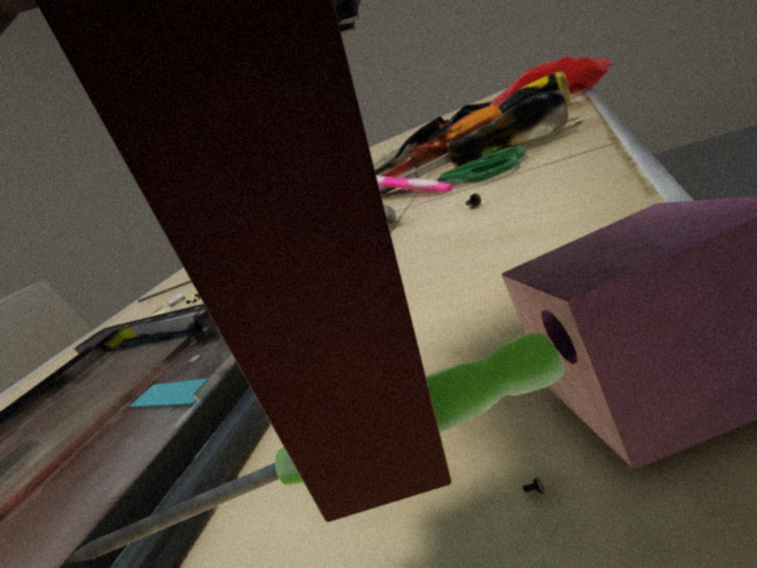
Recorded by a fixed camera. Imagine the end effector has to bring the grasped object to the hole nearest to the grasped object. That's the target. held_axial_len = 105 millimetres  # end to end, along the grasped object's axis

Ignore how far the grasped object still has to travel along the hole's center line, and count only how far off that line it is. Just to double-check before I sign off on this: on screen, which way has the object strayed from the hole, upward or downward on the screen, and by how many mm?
Downward, 2.4 mm

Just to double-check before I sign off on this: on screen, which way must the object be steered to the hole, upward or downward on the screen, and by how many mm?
Upward, 2.4 mm

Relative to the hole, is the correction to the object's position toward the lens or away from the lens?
Away from the lens
